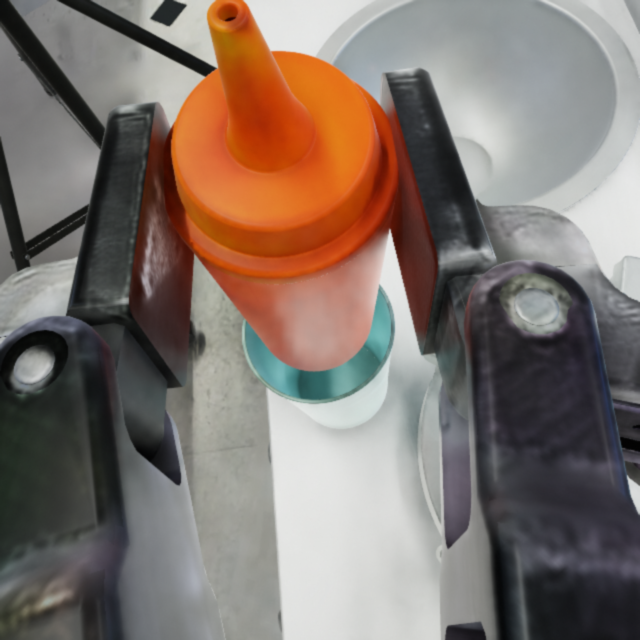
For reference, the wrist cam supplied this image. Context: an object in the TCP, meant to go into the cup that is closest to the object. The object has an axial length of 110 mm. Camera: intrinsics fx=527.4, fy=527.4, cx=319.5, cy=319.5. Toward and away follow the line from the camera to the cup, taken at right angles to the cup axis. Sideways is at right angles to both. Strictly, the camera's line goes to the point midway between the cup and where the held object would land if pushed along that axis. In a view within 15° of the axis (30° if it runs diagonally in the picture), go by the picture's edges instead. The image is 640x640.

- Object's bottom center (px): [315, 315]
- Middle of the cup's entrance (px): [316, 326]
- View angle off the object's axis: 16°
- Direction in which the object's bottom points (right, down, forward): [0.05, 0.25, 0.97]
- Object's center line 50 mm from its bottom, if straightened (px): [278, 227]
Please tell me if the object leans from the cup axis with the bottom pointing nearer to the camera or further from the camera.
Further
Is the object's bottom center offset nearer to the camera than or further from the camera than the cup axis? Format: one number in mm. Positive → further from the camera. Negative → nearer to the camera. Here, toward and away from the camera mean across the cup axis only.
1.8
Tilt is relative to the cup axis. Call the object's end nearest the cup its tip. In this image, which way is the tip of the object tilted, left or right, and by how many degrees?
Left, 2 degrees
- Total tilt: 9°
